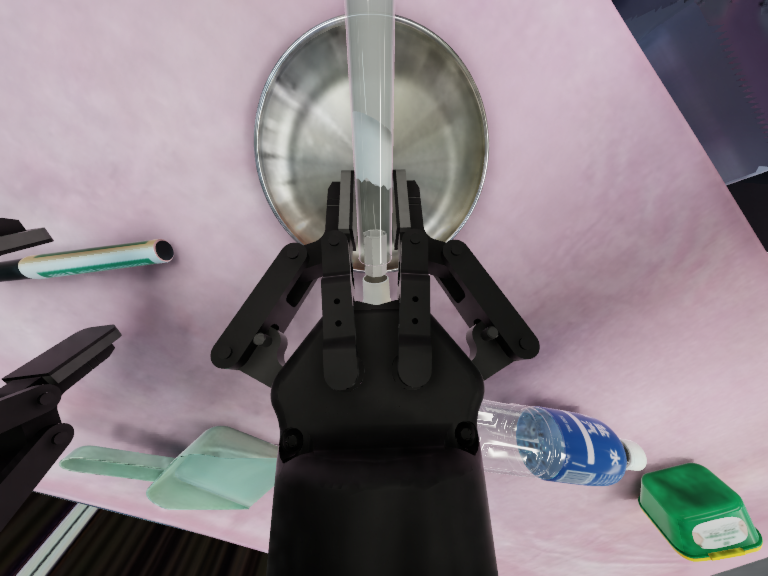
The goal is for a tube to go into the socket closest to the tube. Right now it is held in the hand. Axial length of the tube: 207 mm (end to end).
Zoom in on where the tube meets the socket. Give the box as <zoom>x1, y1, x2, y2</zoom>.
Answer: <zoom>300, 180, 440, 320</zoom>
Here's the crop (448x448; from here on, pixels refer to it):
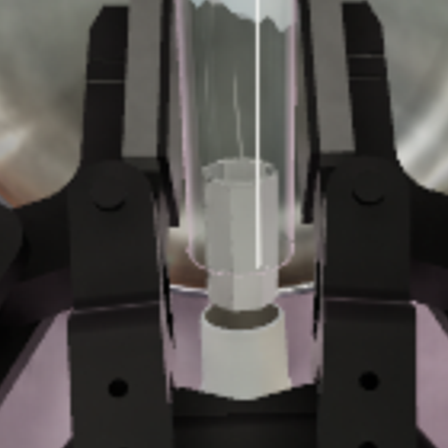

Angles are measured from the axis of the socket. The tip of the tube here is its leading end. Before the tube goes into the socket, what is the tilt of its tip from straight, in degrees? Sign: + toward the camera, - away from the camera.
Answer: -5°

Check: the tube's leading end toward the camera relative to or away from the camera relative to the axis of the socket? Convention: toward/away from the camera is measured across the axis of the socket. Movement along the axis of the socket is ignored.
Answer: toward

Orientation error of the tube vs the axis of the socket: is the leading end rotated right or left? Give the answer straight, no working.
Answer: left
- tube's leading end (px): [242, 293]
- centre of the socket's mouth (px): [242, 313]
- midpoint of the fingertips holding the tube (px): [236, 38]
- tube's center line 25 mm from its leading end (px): [239, 177]
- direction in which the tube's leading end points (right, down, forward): [0.00, 0.84, 0.54]
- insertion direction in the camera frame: [0.03, 0.89, 0.46]
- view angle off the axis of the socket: 65 degrees
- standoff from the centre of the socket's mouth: 7.7 mm
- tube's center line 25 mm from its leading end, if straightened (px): [235, 173]
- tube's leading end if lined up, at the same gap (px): [240, 280]
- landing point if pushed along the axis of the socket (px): [243, 327]
